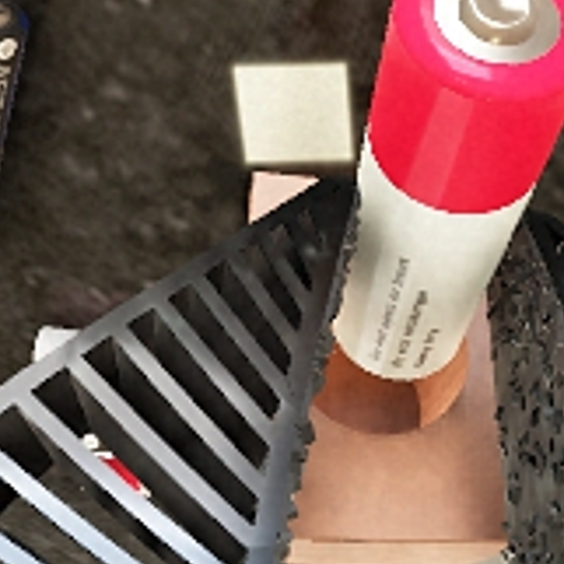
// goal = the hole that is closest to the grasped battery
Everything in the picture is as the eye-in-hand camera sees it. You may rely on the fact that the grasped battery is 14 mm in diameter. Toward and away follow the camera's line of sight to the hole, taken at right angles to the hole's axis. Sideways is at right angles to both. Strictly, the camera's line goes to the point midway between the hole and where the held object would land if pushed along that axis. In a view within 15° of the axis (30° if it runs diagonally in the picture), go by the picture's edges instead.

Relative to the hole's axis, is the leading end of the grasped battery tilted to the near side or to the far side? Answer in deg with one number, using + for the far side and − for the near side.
-5
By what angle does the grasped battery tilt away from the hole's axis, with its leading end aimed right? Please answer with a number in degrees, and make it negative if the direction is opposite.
3
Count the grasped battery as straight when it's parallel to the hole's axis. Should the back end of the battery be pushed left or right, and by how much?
Right, 3°
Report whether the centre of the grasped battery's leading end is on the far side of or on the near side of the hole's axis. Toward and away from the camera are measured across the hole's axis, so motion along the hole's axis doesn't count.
Far side
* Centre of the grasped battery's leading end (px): (398,320)
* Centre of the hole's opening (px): (380,348)
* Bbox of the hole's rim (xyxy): [290, 265, 468, 434]
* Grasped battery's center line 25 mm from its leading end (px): (437,199)
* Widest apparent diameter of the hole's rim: 181 px
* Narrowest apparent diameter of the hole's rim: 166 px
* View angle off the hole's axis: 19°
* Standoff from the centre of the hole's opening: 0.43 cm
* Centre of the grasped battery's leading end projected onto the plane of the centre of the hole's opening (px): (392,332)
